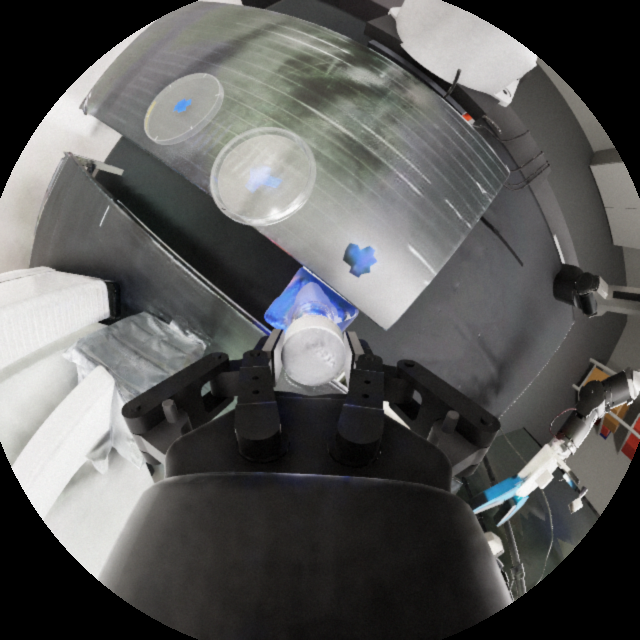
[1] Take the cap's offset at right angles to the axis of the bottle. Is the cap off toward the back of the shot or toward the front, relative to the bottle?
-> Toward the front
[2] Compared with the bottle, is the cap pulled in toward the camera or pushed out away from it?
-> Pulled in
